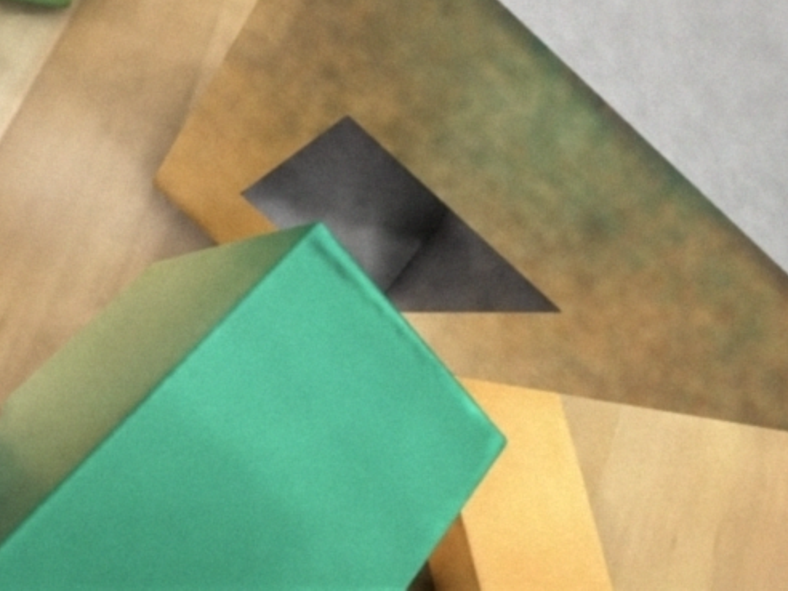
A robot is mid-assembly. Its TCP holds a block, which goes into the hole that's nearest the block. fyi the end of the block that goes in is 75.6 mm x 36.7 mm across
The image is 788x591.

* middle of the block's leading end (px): (292, 329)
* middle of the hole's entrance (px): (362, 239)
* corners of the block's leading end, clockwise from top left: (154, 259), (324, 214), (512, 440), (274, 396)
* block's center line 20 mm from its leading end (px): (203, 426)
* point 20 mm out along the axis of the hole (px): (291, 328)
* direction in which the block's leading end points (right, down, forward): [0.64, -0.61, 0.46]
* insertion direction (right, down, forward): [0.62, -0.71, 0.33]
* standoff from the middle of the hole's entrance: 21.1 mm
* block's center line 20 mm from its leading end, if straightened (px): (208, 434)
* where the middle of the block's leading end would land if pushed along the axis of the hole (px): (372, 229)
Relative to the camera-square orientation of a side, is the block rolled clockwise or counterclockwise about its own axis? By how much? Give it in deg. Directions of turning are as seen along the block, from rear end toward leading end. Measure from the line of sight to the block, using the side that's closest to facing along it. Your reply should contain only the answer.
clockwise, 17°
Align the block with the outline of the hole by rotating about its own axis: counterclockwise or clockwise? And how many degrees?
counterclockwise, 7°
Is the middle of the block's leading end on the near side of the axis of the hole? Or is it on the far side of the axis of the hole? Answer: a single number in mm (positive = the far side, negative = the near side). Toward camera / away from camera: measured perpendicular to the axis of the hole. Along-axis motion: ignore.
-8.5
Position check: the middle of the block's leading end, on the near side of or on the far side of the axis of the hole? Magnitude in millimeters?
near side, 8.5 mm
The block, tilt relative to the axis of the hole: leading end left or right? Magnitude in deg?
right, 4°
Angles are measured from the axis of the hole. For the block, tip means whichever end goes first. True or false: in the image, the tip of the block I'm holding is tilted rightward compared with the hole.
True
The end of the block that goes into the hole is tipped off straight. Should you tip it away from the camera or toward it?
toward
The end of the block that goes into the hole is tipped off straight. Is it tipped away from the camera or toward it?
away
